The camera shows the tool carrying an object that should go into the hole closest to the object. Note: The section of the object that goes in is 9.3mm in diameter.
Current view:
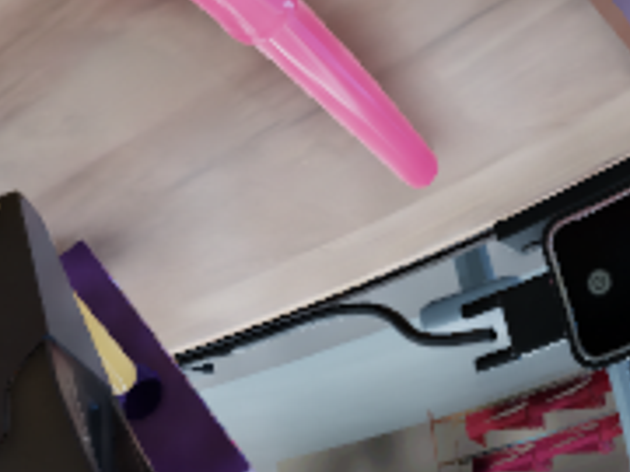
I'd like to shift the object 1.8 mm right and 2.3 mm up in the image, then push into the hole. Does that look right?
No. That move goes the wrong way. Swing the object's back end 5° right and 10° down in the image, pivoting on its leading end. Move the object 1.8 mm right and 2.3 mm down in the image. Then slide it straight in.
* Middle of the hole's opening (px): (133, 392)
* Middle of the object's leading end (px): (119, 378)
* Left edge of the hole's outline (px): (105, 396)
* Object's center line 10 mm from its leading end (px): (104, 362)
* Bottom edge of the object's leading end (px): (119, 396)
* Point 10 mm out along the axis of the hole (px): (123, 383)
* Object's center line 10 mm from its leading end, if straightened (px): (108, 369)
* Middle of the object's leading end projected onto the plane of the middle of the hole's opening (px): (125, 383)
